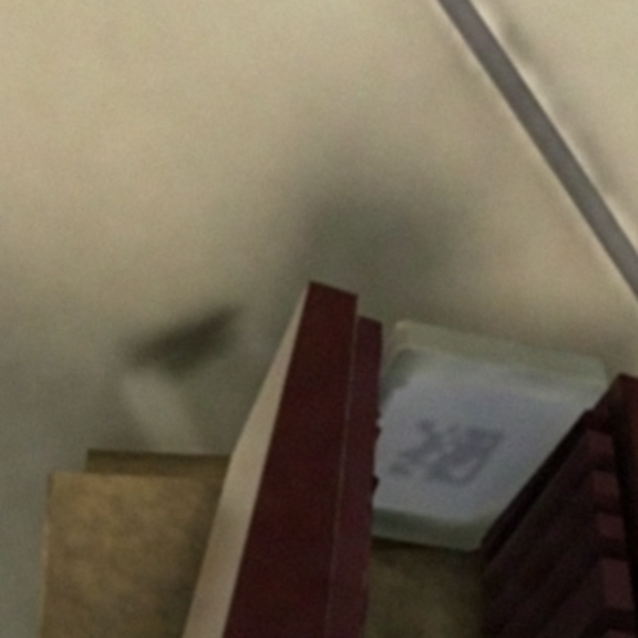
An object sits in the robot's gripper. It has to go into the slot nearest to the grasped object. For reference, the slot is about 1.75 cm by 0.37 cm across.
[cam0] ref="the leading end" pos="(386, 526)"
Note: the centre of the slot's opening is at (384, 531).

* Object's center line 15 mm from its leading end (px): (451, 434)
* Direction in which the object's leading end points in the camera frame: [-0.36, 0.75, 0.56]
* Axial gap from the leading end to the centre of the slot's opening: 2.1 mm
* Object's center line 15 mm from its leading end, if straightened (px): (416, 434)
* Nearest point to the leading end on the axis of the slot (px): (387, 520)
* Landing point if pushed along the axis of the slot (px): (382, 537)
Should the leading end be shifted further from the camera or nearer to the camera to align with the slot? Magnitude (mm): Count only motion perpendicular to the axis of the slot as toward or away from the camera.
0.6 mm further
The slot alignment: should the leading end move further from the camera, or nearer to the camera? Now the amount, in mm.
0.6 mm further
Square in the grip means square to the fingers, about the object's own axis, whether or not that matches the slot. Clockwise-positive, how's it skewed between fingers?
-6°
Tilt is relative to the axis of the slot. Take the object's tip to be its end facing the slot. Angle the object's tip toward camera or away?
away
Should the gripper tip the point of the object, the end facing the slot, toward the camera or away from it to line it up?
Away from it
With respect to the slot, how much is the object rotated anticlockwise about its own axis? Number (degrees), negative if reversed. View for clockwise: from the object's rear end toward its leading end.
-4
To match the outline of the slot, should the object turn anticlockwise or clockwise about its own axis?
Anticlockwise
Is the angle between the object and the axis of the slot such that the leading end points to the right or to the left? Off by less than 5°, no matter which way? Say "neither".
Left
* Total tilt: 11°
